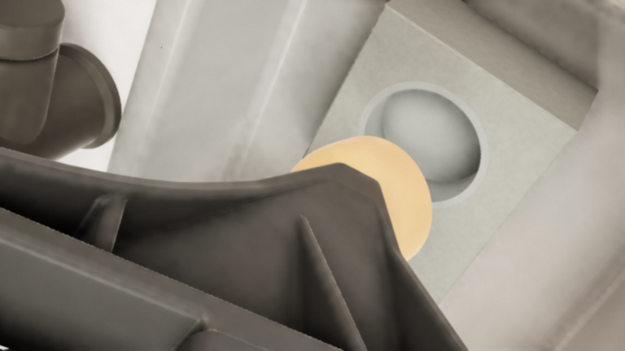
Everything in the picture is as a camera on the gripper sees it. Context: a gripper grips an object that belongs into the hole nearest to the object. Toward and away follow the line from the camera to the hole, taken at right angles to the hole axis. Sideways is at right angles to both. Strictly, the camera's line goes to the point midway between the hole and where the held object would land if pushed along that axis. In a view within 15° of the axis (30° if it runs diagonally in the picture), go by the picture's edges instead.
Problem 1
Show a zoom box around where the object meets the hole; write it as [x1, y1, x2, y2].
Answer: [210, 31, 530, 351]
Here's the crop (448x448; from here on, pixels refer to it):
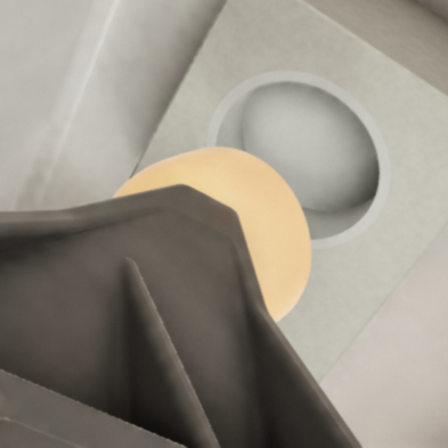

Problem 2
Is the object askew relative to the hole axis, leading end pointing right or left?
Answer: right

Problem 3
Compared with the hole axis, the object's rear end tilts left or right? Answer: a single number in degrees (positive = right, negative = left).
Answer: -11

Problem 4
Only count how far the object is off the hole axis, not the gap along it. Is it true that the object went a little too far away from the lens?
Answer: Yes

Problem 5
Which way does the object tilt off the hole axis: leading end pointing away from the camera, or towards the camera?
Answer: away

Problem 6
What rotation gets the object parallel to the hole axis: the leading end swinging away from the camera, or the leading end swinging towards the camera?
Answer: towards
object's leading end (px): (225, 239)
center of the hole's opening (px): (294, 163)
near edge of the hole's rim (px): (348, 105)
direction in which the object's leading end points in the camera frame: [0.56, -0.23, 0.80]
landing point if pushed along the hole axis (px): (292, 166)
